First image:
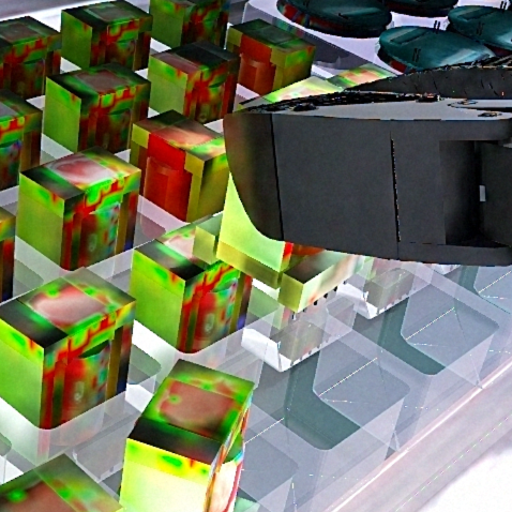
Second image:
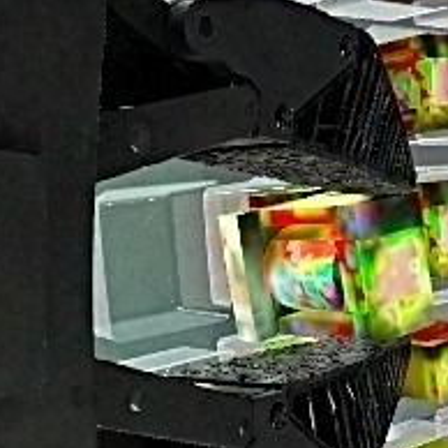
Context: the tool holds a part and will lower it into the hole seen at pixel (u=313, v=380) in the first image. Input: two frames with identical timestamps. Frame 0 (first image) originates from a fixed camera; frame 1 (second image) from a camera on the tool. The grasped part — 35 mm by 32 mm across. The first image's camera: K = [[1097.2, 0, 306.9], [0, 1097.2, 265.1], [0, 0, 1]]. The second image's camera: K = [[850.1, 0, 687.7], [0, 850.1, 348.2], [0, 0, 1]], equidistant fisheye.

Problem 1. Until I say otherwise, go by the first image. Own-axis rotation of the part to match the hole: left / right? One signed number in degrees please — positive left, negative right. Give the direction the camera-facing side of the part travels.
+5
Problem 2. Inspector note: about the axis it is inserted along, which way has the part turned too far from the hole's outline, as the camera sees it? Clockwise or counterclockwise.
counterclockwise
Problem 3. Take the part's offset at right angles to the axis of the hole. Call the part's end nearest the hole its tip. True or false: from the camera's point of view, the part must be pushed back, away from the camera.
False
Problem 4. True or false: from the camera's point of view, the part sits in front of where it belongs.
False
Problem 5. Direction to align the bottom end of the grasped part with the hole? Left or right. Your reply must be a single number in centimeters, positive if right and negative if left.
+1.6
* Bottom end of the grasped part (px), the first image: [275, 276]
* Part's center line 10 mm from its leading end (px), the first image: [281, 246]
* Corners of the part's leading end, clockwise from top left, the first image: [202, 269], [258, 237], [347, 284], [294, 320]
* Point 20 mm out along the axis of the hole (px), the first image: [327, 322]
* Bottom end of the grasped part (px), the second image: [272, 263]
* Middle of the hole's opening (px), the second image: [168, 259]
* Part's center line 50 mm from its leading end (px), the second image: [390, 266]
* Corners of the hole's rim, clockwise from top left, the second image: [97, 192], [224, 179], [235, 320], [113, 347]
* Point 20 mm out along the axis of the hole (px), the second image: [201, 259]
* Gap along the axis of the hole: 2.1 cm
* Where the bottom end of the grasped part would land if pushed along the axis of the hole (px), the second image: [234, 262]
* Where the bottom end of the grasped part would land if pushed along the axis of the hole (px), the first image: [263, 336]
